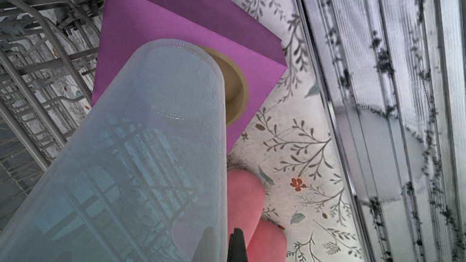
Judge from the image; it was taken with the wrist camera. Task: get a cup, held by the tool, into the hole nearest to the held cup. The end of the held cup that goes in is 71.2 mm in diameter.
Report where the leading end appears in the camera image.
(177, 82)

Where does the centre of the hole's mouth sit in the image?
(196, 95)

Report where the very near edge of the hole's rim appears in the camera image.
(209, 52)

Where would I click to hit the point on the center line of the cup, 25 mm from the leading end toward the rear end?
(170, 105)

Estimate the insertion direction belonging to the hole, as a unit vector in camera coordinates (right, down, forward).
[0.01, -0.67, 0.74]

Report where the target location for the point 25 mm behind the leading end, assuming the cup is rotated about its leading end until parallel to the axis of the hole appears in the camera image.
(170, 103)

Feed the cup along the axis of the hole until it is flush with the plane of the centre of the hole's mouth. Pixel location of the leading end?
(179, 75)

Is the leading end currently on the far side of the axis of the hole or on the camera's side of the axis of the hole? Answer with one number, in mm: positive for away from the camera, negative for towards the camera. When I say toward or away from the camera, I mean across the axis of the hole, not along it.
-12

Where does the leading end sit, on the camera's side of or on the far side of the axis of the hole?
camera's side
